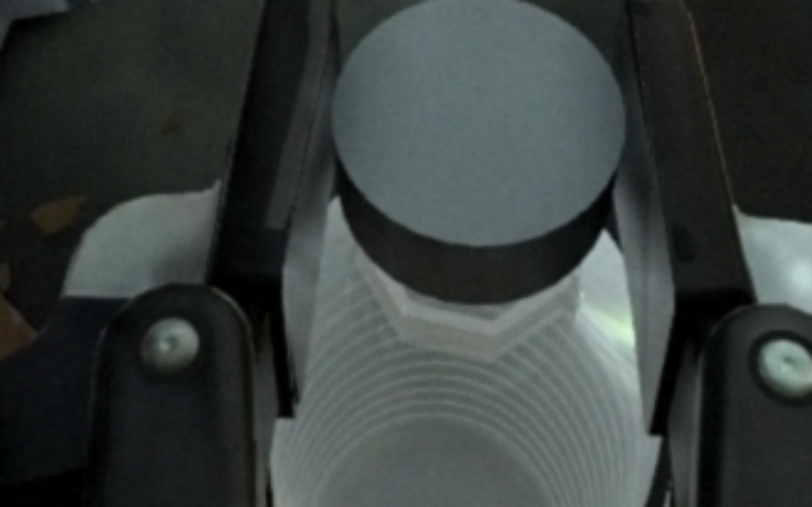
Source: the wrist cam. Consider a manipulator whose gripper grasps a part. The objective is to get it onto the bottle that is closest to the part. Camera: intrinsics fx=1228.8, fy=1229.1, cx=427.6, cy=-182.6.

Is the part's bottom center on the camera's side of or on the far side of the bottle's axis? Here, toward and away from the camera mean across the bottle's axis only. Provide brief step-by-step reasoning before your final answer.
Bottom at (474, 172), bottle at (470, 218)
Gap along the axis ≈ 3.3 mm
Pushed straight on, it lands at (473, 185)
Its miss has a component of 33.1 px away from the camera
Scale that way ≈ 8.81 px/mm
Offset = 33.1 / 8.81 = 3.8 mm
So: far side
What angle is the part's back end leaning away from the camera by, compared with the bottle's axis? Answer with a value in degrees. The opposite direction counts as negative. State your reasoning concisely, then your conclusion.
If it were straight, the part would be seen about 25° from end-on
It's seen about 31° from end-on
Its back end leans 31 - 25 = 6° away from the camera, so its bottom points towards the camera
So: 6
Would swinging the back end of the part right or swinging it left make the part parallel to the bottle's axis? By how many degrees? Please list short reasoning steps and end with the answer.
Bottom at (474, 172)
10 mm back along its center line: (477, 120)
If it were straight, that would be at (479, 129)
The difference has a component of 2.8 px left
At about 9.84 px/mm, that's 2.8 / 9.84 = 0.3 mm
Its back end leans asin(0.3 / 10) = 2° that way, so its bottom points right
So: right, 2°
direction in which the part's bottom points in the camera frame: [0.00, 0.73, 0.68]
